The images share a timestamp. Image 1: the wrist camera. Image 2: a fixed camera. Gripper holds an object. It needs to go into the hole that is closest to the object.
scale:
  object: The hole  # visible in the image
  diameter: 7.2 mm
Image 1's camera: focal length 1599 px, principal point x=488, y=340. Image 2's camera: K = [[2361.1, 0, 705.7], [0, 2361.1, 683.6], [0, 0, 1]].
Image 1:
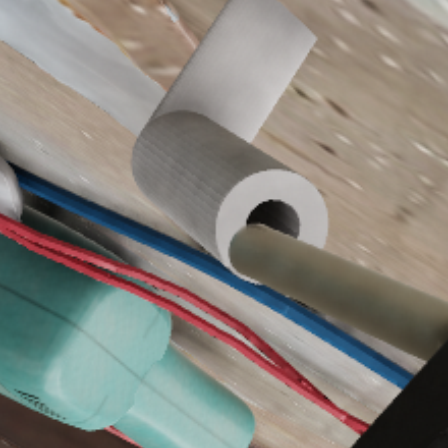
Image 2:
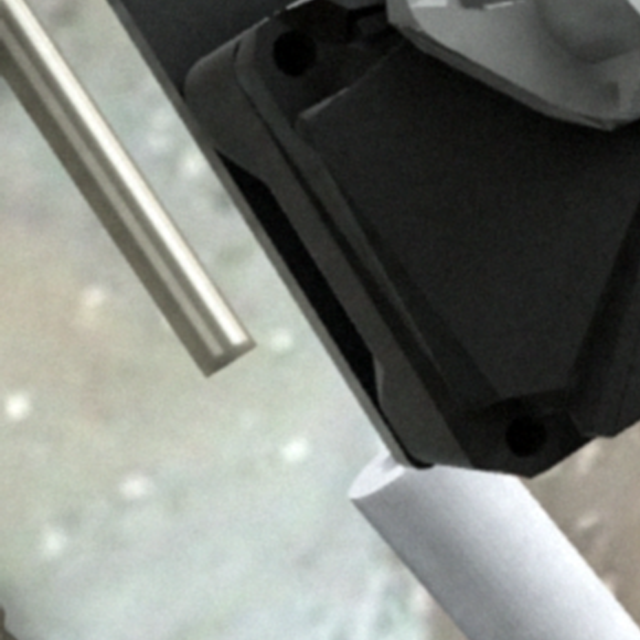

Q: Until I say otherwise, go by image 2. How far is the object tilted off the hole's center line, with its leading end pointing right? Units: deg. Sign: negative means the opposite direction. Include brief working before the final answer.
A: Leading end at x=232, y=362
30 mm back along its center line: x=56, y=100
If it were straight, that would be at x=25, y=119
The difference has a component of 34.8 px right
At about 10.39 px/mm, that's 34.8 / 10.39 = 3.3 mm
Its tail end leans asin(3.3 / 30) = 6° that way, so its leading end points left
Answer: -6
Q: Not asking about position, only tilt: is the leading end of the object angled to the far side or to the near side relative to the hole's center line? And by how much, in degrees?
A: 9° to the near side
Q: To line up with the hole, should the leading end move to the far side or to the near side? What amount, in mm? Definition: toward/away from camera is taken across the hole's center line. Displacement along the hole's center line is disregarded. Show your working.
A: Image 2: leading end at x=232, y=362, hole at x=403, y=452
Image 1: leading end at x=252, y=249, hole at x=272, y=227
Let g be the gap along the axis, d the offset away from image 2's camera, and s the offset to the right in image 2
s ≈ -7.6 mm
In image 2 it looks 17.6 mm out along the axis: 0.98 g + 0.22 d = 17.6
In image 1 it looks 3.4 mm across the axis (down is positive): -0.98 d + 0.19 s = 3.4
Solving: g = 19.1 mm, d = -4.9 mm
Answer: 4.9 mm to the far side
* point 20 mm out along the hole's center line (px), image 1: x=326, y=267
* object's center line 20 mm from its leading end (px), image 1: x=344, y=290
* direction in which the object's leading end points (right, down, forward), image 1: [-0.59, -0.26, 0.77]
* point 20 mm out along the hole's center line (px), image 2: x=280, y=303
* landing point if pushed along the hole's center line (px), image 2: x=354, y=506
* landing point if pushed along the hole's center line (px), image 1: x=205, y=212
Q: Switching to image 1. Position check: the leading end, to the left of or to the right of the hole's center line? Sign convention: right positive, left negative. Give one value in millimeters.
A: -8.5
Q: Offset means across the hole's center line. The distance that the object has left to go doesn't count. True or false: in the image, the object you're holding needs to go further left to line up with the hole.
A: False
